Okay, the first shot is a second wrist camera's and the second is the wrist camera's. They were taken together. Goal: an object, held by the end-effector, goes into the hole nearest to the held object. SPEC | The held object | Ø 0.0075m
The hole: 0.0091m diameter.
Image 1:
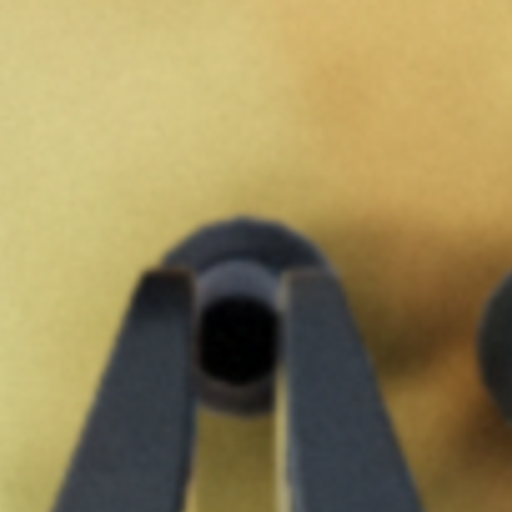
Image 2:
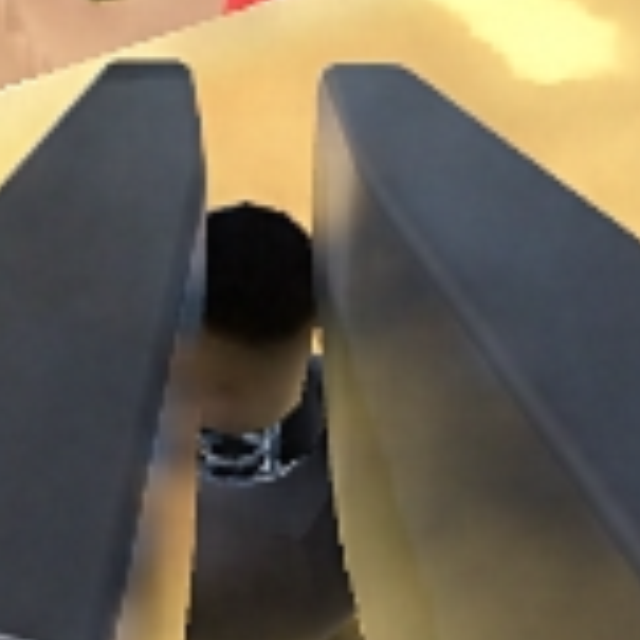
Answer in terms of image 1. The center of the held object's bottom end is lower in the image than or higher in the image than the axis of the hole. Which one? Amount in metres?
0.000 m
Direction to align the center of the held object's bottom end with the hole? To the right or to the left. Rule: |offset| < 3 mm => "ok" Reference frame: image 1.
ok
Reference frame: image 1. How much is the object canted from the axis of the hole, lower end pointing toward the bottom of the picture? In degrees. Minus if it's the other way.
-19.0
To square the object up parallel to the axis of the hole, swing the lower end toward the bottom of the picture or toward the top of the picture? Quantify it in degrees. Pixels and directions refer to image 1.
Down, 19.0 degrees
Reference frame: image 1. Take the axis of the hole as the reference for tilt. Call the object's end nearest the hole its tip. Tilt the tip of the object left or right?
Right
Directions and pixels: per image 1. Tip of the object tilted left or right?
Left
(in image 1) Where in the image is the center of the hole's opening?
(239, 309)
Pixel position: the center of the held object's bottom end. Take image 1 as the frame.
(237, 303)
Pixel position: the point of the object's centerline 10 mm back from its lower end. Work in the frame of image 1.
(237, 333)
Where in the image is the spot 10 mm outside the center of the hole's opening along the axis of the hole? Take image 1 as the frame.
(231, 297)
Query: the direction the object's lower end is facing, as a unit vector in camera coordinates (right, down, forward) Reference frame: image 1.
[0.01, -0.23, 0.97]
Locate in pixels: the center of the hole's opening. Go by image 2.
(235, 407)
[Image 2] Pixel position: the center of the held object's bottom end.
(233, 367)
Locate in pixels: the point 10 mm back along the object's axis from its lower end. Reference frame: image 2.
(246, 291)
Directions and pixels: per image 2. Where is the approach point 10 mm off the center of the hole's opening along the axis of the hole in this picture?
(230, 279)
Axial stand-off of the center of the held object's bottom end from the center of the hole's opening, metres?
0.003 m
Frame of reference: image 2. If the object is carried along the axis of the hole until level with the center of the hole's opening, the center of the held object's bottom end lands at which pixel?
(234, 404)
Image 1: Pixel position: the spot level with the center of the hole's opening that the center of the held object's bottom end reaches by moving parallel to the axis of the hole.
(239, 307)
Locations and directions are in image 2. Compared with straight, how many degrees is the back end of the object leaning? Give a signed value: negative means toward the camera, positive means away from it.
-19.0°
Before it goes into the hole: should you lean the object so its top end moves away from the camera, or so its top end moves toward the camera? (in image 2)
away
